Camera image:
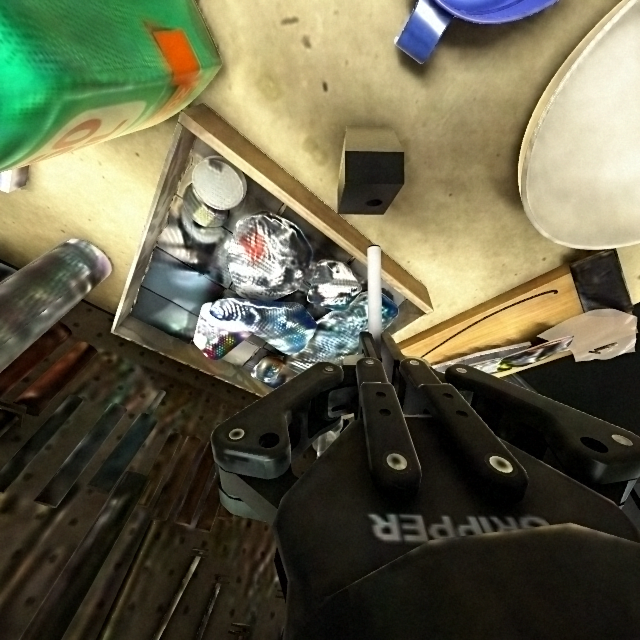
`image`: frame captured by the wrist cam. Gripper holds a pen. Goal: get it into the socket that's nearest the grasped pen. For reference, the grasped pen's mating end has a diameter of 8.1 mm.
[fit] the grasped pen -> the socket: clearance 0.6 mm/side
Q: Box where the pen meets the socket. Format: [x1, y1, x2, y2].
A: [310, 170, 470, 330]
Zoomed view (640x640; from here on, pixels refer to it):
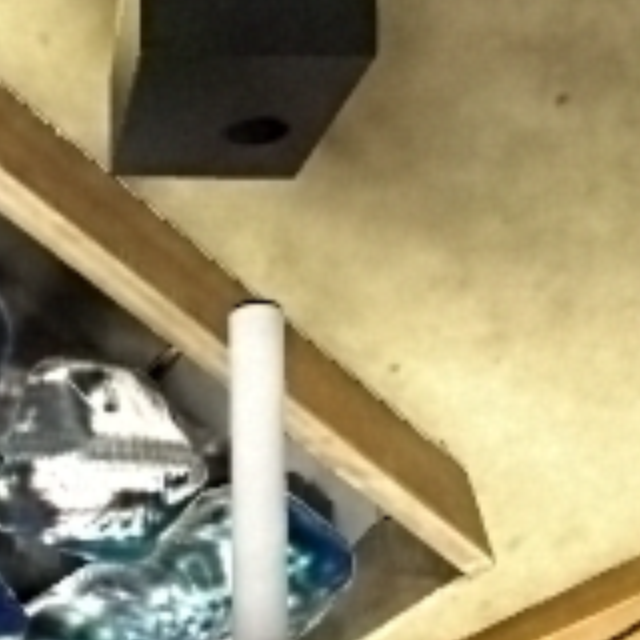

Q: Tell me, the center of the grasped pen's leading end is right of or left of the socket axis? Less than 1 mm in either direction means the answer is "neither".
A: neither

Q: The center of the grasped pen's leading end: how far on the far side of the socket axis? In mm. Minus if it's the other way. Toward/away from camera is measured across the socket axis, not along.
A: -2.0

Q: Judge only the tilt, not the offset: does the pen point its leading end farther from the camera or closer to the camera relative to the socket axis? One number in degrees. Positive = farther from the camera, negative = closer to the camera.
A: +8

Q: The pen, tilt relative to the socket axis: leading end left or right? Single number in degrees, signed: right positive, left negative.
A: -1
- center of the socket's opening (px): (256, 132)
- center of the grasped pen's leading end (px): (256, 307)
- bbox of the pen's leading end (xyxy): [229, 296, 283, 318]
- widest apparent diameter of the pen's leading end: 54 px
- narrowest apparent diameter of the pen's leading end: 21 px
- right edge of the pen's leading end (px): (283, 306)
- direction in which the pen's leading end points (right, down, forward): [0.02, -0.99, 0.14]
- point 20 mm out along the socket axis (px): (256, 259)
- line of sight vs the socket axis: 67°
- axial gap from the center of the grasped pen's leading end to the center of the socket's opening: 28.0 mm
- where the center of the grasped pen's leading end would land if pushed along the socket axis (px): (255, 126)
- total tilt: 8°
